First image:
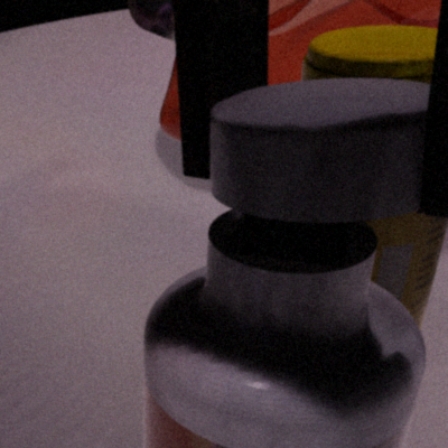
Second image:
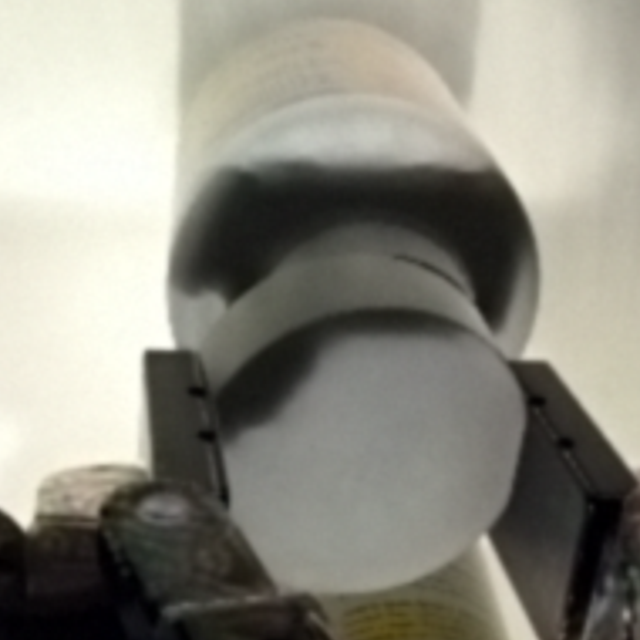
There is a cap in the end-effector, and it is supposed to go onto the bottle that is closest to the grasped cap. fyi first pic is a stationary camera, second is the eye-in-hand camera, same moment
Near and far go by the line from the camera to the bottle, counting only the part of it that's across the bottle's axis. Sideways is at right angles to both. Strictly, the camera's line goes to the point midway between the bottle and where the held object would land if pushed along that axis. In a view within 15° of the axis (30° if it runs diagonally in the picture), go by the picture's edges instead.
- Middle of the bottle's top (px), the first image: (290, 234)
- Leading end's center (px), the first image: (322, 183)
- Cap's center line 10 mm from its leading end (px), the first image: (326, 127)
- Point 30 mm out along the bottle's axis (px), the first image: (310, 76)
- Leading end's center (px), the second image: (344, 399)
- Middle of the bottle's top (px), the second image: (373, 363)
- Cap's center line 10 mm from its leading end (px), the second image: (358, 441)
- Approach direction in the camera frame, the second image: [0.06, -0.28, 0.96]
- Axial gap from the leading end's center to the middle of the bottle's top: 12 mm
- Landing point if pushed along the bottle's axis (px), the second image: (336, 357)
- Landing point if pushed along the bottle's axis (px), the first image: (313, 242)

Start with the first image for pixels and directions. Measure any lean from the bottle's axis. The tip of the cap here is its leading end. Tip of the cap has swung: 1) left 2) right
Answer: 2

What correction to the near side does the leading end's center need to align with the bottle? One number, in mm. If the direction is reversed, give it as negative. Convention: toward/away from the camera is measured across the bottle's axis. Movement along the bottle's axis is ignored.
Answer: -2

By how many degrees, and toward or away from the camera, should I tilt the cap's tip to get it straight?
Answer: 4 degrees, away from the camera.

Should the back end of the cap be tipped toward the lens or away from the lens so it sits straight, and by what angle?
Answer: Toward the lens, 4°
